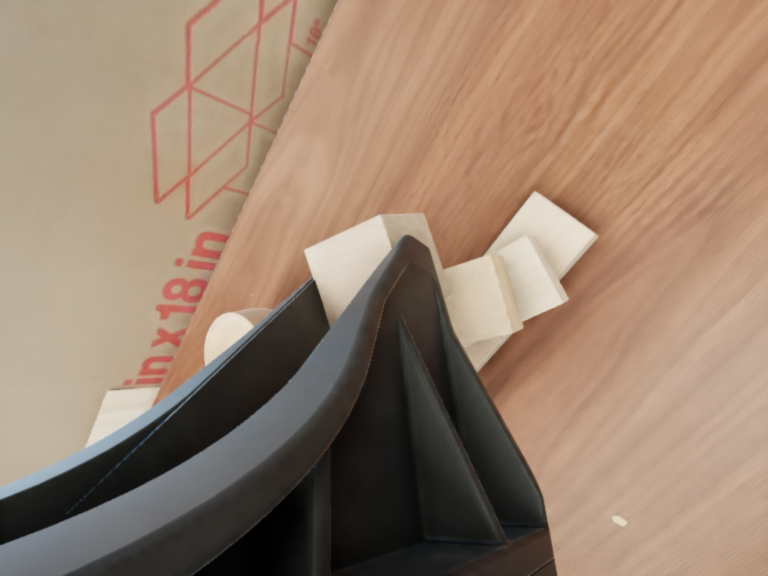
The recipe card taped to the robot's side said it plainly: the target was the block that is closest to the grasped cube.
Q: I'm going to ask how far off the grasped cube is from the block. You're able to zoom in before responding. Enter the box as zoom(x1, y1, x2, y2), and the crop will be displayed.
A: zoom(240, 130, 530, 420)
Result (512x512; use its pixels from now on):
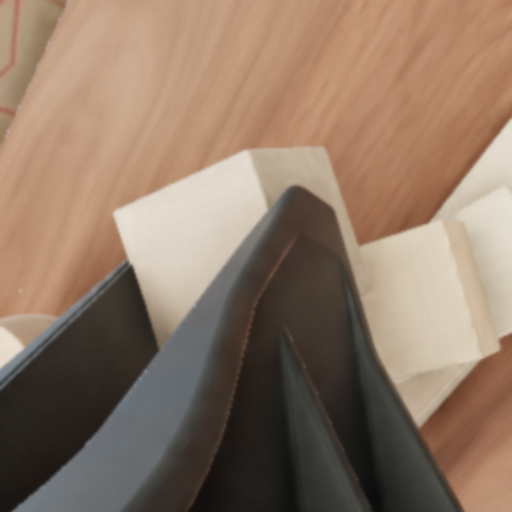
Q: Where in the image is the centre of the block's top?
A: (396, 306)
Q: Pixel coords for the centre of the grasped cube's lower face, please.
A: (284, 243)
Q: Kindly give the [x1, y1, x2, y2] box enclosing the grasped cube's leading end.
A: [202, 146, 375, 330]
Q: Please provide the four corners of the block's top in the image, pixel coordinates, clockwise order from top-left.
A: (319, 258), (442, 217), (483, 360), (354, 388)
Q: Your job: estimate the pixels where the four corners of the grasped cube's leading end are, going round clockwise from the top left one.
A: (202, 199), (325, 146), (375, 291), (246, 330)
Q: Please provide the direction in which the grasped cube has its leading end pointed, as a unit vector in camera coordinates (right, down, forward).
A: [0.50, -0.17, 0.85]
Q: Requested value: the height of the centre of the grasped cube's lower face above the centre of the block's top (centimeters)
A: 1.98 cm
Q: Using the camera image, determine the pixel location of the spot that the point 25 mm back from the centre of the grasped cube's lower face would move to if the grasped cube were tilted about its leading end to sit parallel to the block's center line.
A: (209, 243)
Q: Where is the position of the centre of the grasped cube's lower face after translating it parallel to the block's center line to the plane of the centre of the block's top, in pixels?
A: (329, 242)
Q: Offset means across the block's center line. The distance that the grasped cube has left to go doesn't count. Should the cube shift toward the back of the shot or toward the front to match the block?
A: Toward the front
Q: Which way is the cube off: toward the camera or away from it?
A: Away from the camera, 14.1 mm.
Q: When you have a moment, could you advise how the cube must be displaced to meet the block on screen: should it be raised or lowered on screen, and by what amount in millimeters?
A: Lowered, 14.8 mm
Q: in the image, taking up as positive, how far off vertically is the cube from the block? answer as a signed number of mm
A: +14.8 mm
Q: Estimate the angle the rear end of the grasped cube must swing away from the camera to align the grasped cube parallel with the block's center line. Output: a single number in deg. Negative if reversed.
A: 1
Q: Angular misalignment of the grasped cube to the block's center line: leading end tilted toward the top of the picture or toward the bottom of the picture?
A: Up
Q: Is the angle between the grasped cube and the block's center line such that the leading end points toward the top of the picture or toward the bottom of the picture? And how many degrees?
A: Up, 8°
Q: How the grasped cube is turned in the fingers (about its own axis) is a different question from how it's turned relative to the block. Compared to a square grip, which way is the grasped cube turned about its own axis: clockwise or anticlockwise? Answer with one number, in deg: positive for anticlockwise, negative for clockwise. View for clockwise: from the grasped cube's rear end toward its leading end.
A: 1
